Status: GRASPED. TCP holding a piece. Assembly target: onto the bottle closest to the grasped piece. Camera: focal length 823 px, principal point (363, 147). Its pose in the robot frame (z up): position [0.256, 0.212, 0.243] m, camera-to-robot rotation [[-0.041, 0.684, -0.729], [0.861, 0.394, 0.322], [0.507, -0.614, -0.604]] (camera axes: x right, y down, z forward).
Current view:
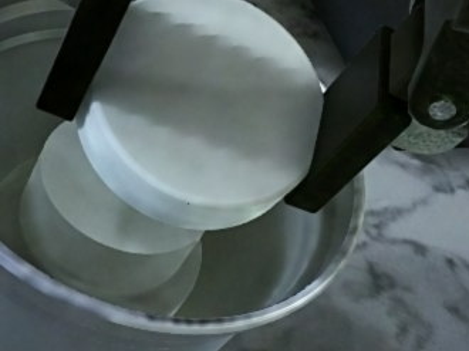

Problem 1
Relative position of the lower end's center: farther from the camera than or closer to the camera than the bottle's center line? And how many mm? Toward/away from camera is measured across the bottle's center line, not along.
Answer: 5.6 mm closer

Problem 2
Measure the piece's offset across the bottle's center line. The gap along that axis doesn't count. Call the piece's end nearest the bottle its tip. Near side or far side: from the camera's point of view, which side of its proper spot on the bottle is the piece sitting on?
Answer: Near side

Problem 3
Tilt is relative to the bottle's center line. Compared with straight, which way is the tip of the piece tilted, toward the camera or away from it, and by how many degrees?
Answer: Away from the camera, 17°

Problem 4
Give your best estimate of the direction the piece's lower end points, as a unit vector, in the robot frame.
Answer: [-0.29, -0.01, -0.96]

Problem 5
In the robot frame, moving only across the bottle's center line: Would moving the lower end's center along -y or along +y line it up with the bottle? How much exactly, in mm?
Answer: 4.0 mm -y

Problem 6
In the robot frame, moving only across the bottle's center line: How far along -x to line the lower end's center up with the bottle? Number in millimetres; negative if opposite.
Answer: 6.3

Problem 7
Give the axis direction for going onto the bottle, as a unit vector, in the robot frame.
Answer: [0.00, 0.00, -1.00]

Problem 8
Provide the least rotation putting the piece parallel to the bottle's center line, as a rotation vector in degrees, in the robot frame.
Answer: [1, -17, 0]

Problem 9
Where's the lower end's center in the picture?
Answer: (195, 119)

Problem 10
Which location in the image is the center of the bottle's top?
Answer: (133, 177)

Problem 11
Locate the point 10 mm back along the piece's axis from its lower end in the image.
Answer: (211, 98)

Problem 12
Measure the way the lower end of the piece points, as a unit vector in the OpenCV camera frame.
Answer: [-0.48, 0.38, 0.79]

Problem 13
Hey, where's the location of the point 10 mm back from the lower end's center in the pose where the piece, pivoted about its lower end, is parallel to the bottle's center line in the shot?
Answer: (214, 86)

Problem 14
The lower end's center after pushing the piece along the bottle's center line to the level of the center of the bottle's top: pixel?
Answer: (143, 204)
